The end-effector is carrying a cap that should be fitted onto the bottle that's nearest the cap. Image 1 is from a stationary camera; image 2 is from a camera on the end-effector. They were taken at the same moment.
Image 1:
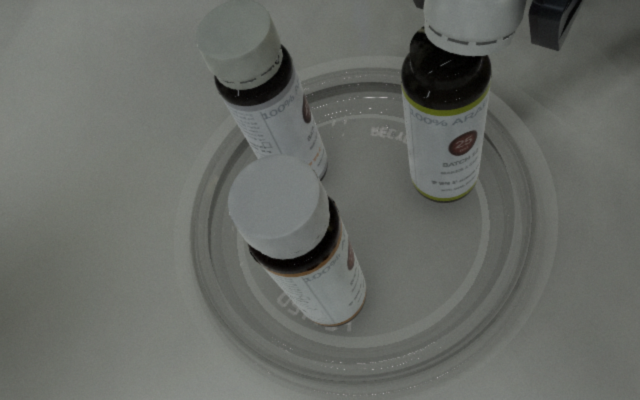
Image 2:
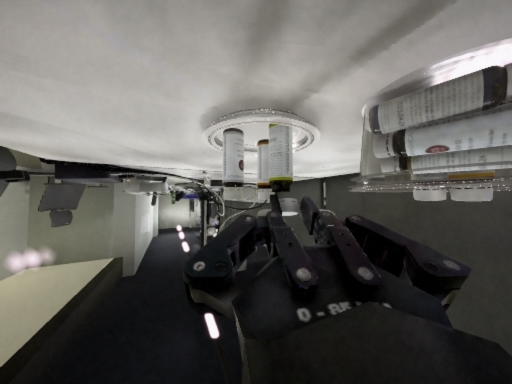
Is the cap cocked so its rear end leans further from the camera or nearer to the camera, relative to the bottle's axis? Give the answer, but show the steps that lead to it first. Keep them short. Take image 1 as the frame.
If it were straight, the cap would be seen about 43° from end-on
It's seen about 58° from end-on
Its rear end leans 58 - 43 = 15° further from the camera, so its leading end points nearer to the camera
=> Further
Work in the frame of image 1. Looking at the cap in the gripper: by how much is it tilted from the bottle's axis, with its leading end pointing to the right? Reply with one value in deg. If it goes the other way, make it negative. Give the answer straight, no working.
-6
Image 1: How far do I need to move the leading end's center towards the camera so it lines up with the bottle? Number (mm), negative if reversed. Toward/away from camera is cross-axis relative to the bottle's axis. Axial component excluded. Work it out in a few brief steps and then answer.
Image 1: leading end at (468, 30), bottle at (445, 45)
Image 2: leading end at (286, 200), bottle at (280, 191)
Let g be the gap along the axis, d the offset away from image 1's camera, and s the offset to the right in image 1
s ≈ 5.3 mm
In image 1 it looks 3.2 mm out along the axis: 0.66 g + 0.75 d - 0.02 s = 3.2
In image 2 it looks 9.0 mm out along the axis: 1.0 g - 0.03 d - 0.01 s = 9.0
Solving: g = 8.9 mm, d = -3.5 mm
=> -3.5
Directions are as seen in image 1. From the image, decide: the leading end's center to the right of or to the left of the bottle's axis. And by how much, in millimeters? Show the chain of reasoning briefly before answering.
Leading end at (468, 30), bottle at (445, 45)
Gap along the axis ≈ 8.9 mm
Pushed straight on, it lands at (466, 56)
Its miss has a component of 21.6 px to the right
Scale that way ≈ 4.1 px/mm
Offset = 21.6 / 4.1 = 5.3 mm
=> 5.3 mm right
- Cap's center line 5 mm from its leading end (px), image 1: (472, 11)
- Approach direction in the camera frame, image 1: [0.20, 0.44, 0.88]
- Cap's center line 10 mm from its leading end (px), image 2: (287, 210)
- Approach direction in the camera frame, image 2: [0.00, -1.00, 0.03]
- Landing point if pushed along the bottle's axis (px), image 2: (286, 191)
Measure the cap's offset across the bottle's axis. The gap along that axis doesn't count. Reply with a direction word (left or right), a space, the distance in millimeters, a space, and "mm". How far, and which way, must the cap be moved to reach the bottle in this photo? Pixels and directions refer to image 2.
left 6.0 mm
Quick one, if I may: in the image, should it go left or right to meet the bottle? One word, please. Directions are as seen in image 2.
left
